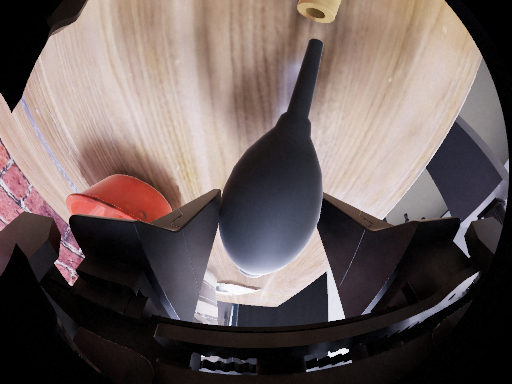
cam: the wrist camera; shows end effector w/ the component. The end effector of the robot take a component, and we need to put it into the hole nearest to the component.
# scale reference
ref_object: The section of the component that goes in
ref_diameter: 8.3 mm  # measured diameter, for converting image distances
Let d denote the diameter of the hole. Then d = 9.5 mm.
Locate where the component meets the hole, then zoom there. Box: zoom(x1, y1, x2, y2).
zoom(250, 0, 370, 120)
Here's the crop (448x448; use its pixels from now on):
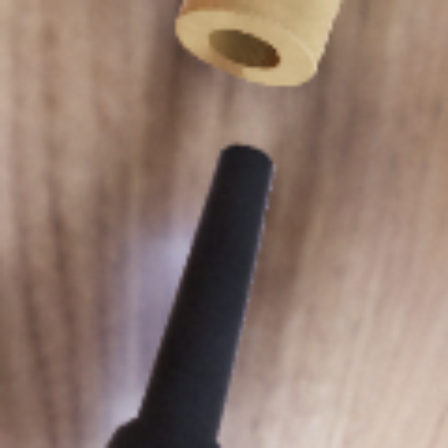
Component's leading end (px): (249, 152)
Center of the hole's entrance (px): (244, 49)
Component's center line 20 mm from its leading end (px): (211, 301)
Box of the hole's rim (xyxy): [208, 28, 280, 69]
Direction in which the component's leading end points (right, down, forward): [0.21, -0.86, -0.47]
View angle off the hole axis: 61°
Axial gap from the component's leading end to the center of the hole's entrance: 16.5 mm
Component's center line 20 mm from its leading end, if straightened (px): (194, 294)
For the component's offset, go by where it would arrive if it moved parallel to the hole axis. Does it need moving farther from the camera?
Yes.
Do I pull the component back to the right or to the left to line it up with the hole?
left
